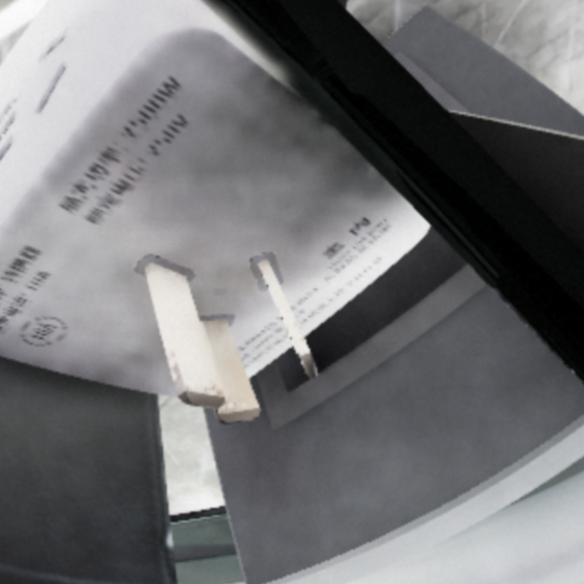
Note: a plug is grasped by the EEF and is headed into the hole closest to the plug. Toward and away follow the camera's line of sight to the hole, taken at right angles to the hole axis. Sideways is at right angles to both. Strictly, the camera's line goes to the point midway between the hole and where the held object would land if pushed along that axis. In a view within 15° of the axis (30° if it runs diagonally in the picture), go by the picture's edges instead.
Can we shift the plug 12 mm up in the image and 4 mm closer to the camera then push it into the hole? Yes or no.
No. Tilt the plug's rear end 5 degrees up in the image and 5 degrees farther from the camera, pivoting on its leading end. Then make that move, and push it straight in.
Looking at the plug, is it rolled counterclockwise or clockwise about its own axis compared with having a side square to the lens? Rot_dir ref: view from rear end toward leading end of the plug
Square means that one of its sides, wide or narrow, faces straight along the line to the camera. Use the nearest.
clockwise
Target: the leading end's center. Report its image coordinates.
[267, 221]
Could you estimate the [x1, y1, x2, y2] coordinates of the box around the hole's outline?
[230, 74, 527, 393]
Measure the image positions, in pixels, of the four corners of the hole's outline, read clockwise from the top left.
[230, 216], [393, 74], [527, 213], [287, 393]
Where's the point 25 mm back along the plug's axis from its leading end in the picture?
[182, 175]
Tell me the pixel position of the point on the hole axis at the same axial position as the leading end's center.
[309, 183]
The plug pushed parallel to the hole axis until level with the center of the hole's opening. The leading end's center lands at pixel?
[310, 251]
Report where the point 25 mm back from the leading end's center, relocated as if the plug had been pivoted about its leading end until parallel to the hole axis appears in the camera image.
[184, 162]
